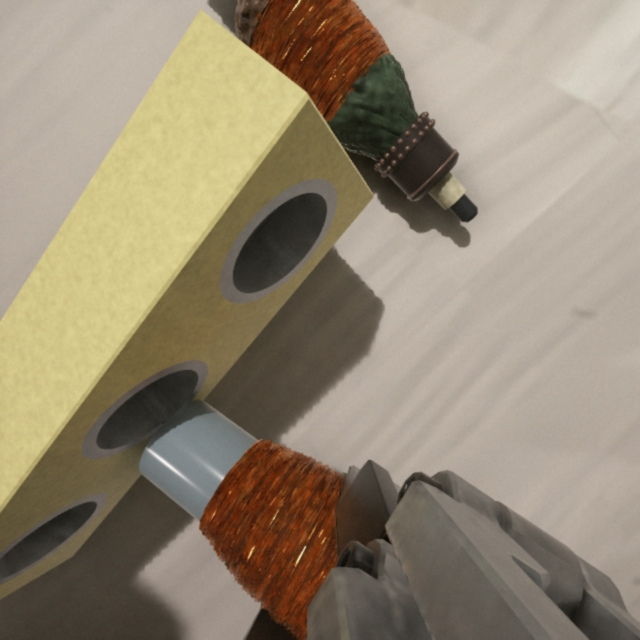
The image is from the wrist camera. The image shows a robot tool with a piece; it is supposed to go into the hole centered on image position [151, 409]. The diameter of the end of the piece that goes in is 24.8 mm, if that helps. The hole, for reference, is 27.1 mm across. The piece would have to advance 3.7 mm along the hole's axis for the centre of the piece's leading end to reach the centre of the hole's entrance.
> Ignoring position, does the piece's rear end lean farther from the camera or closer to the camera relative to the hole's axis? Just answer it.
Closer
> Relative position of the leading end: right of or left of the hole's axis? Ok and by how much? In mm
Right, 0.2 mm
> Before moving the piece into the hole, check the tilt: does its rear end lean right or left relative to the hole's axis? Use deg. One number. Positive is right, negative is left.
11
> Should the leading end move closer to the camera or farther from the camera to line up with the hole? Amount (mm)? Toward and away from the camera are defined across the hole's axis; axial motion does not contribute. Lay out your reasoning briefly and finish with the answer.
Leading end at (174, 436), hole at (151, 409)
Gap along the axis ≈ 3.7 mm
Pushed straight in, it lands at (167, 426)
Its miss has a component of 23.4 px farther from the camera
Scale that way ≈ 1.22 px/mm
Offset = 23.4 / 1.22 = 19.2 mm
Answer: Closer, 19.2 mm
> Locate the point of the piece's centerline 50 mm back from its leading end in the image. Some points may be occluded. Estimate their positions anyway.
(320, 549)
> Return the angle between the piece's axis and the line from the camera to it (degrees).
69°
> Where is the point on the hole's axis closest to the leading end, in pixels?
(160, 420)
